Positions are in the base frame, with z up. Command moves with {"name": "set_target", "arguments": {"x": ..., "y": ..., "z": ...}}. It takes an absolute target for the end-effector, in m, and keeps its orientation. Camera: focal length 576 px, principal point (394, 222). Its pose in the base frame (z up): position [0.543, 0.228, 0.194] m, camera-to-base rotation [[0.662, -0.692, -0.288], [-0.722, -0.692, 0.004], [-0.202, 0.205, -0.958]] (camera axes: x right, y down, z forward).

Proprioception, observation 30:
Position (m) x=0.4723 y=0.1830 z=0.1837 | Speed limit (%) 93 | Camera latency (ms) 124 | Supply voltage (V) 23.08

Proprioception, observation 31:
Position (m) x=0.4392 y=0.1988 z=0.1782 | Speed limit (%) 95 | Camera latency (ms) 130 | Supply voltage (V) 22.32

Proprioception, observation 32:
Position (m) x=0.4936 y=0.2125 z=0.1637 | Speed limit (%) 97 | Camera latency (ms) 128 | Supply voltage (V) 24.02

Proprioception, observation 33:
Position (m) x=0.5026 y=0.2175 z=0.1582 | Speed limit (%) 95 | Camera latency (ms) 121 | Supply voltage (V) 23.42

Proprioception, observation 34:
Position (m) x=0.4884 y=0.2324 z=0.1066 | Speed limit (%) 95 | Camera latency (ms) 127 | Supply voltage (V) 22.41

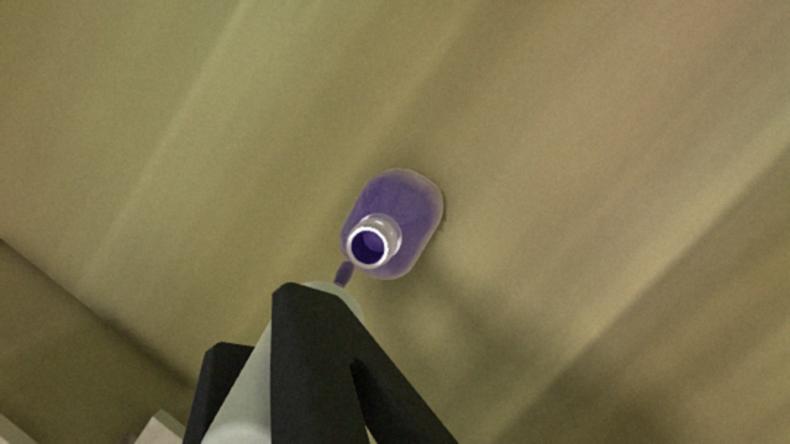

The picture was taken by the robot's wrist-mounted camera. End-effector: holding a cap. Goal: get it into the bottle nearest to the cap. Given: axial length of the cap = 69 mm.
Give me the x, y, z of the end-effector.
x=0.4884 y=0.2324 z=0.1066
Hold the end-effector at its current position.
{"name": "set_target", "arguments": {"x": 0.4884, "y": 0.2324, "z": 0.1066}}
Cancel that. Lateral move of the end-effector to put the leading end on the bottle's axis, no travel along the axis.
{"name": "set_target", "arguments": {"x": 0.4902, "y": 0.2323, "z": 0.1066}}
